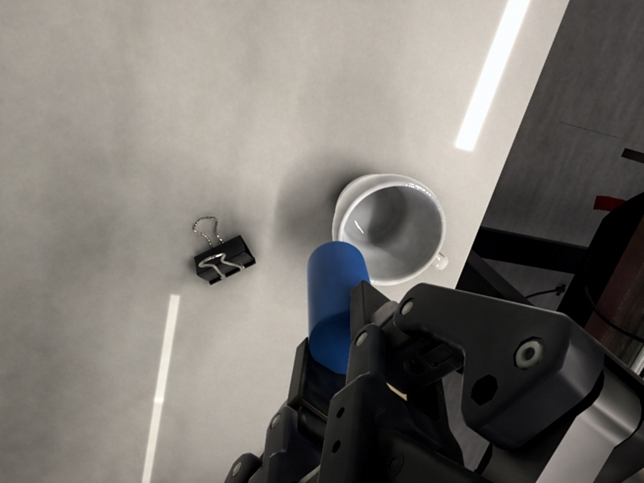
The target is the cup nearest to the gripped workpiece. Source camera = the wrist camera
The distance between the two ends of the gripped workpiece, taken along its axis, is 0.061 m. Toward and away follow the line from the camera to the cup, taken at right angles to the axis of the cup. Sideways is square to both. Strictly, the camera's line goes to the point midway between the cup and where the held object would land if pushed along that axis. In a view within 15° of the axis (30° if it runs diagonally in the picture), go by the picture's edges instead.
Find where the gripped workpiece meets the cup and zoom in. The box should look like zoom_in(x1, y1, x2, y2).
zoom_in(130, 70, 510, 450)
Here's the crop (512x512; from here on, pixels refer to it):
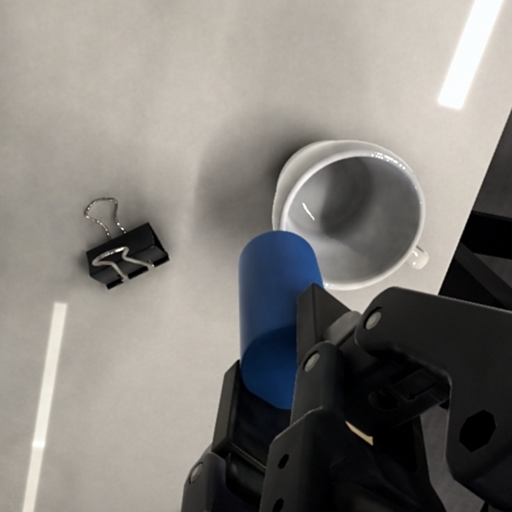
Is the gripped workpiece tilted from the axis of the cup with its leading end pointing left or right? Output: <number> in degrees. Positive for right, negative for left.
+7
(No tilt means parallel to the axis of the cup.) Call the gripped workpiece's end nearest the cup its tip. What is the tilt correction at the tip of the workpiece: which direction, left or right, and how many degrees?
Left, 7°
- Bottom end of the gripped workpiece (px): (277, 265)
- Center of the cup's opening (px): (353, 224)
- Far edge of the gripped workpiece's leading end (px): (296, 294)
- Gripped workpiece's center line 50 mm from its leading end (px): (289, 346)
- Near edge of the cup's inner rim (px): (321, 168)
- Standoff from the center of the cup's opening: 18.2 mm
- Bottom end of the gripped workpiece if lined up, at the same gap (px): (368, 242)
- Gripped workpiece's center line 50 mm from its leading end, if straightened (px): (310, 341)
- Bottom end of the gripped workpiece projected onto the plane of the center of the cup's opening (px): (268, 244)
